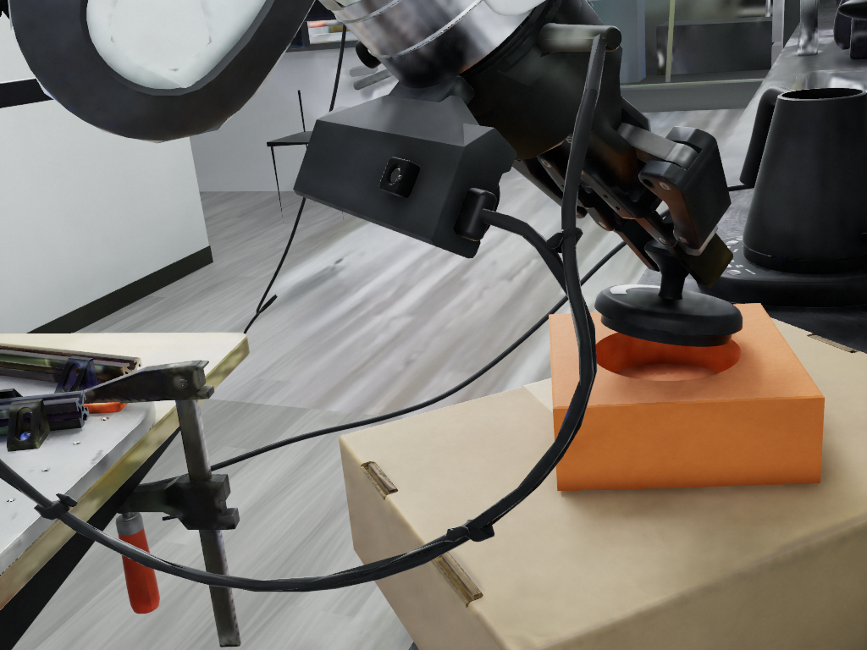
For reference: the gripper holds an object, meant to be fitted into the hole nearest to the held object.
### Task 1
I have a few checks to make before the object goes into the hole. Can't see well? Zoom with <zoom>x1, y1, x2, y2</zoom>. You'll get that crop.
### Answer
<zoom>560, 220, 800, 460</zoom>
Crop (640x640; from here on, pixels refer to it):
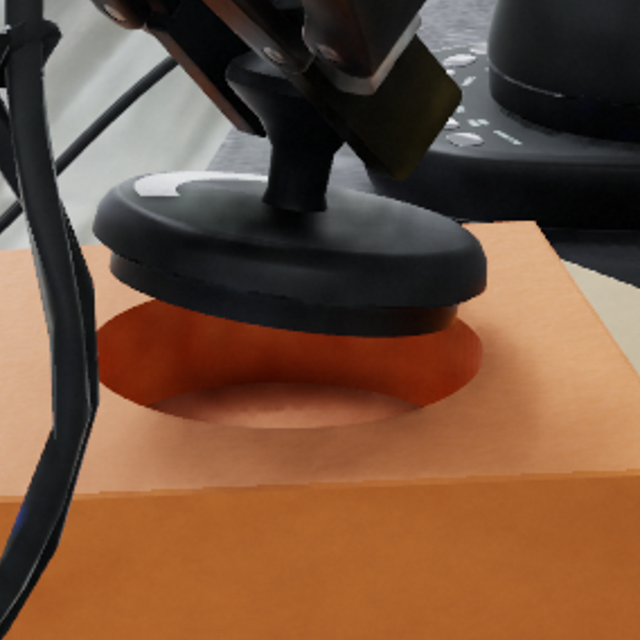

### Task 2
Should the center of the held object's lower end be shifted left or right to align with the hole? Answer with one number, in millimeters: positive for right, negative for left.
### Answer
0

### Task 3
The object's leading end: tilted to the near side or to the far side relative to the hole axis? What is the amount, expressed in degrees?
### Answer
near side, 8°

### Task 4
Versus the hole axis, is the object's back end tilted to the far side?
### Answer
yes

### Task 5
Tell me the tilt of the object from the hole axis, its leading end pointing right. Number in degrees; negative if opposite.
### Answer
-9

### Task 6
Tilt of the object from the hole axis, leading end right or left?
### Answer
left
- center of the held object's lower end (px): (280,289)
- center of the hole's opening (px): (281,349)
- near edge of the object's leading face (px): (285,329)
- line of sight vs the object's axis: 78°
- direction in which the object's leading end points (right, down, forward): [-0.10, 0.97, 0.24]
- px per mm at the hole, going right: 5.2
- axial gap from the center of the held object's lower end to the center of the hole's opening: 12 mm
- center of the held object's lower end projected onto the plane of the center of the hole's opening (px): (280,347)
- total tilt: 13°
